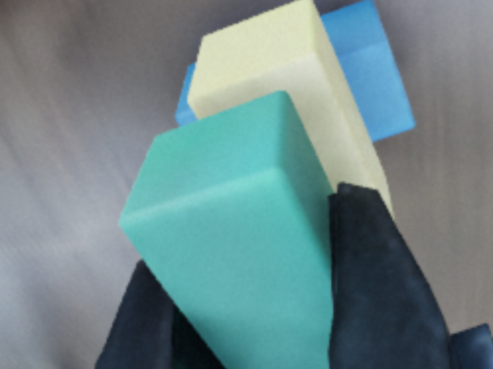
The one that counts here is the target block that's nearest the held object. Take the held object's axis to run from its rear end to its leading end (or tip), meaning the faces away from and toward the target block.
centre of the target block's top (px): [305, 184]
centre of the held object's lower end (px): [277, 224]
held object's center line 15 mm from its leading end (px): [274, 269]
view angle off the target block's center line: 42°
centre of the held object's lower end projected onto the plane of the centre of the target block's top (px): [277, 200]
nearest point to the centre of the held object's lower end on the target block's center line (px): [306, 208]
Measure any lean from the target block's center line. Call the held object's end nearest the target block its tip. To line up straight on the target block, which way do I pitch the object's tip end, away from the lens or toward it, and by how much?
Toward the lens, 7°
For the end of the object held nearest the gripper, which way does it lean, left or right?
left
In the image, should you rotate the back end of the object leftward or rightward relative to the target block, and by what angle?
Rightward, 2°
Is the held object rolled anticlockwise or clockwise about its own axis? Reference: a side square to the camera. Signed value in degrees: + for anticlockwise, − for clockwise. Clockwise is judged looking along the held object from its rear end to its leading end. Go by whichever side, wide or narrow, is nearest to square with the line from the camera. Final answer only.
26
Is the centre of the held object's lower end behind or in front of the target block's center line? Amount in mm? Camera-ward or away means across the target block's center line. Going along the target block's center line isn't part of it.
behind, 4.6 mm
